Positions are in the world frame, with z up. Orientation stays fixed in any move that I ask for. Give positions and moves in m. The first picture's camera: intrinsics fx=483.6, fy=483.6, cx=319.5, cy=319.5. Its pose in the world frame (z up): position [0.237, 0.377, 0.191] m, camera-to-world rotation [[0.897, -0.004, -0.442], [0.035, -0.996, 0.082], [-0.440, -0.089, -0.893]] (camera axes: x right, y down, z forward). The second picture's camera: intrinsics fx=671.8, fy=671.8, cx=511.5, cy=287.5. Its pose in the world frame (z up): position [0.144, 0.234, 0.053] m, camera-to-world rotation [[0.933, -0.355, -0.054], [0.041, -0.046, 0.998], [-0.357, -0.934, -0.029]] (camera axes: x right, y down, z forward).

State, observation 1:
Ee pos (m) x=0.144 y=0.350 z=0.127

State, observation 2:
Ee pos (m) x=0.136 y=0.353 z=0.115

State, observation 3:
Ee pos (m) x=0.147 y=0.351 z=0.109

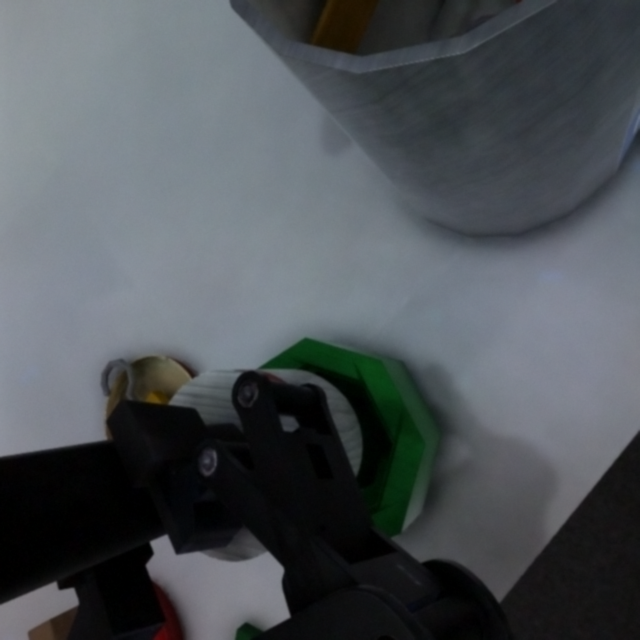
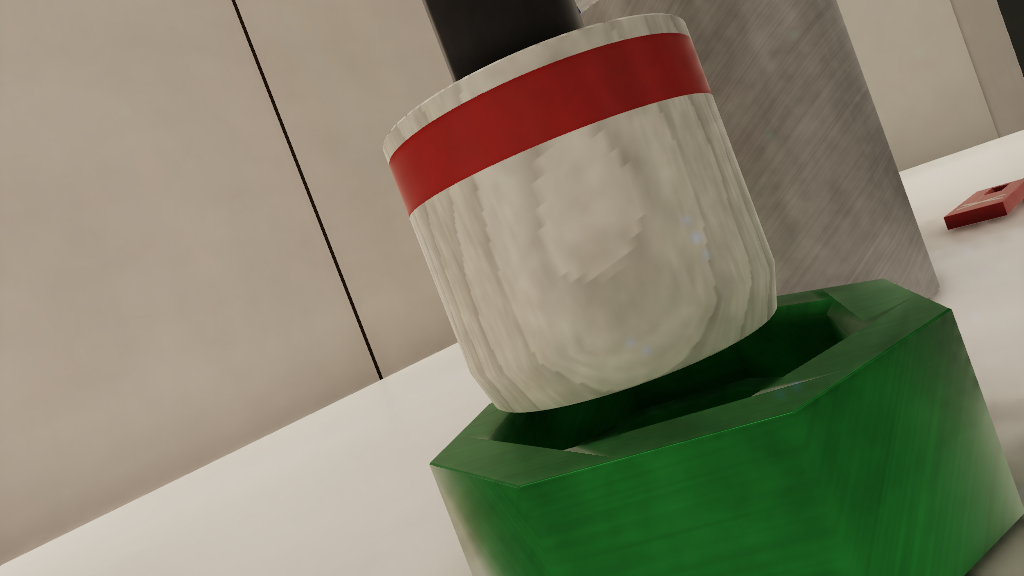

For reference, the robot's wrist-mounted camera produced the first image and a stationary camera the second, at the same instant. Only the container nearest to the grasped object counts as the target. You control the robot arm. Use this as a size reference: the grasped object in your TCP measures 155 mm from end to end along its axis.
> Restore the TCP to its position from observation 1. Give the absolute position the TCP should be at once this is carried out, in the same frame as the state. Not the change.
x=0.144 y=0.350 z=0.127
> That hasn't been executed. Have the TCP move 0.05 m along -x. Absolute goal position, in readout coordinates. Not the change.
x=0.097 y=0.351 z=0.109
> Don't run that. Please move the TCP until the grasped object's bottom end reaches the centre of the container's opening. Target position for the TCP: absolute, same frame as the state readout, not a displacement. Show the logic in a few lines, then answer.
Now at x=0.147 y=0.351 z=0.109
Move by x=0.004 y=-0.002 z=-0.004
x: 0.147 + 0.004 = 0.151
y: 0.351 - 0.002 = 0.349
z: 0.109 - 0.004 = 0.105
Answer: x=0.151 y=0.349 z=0.105
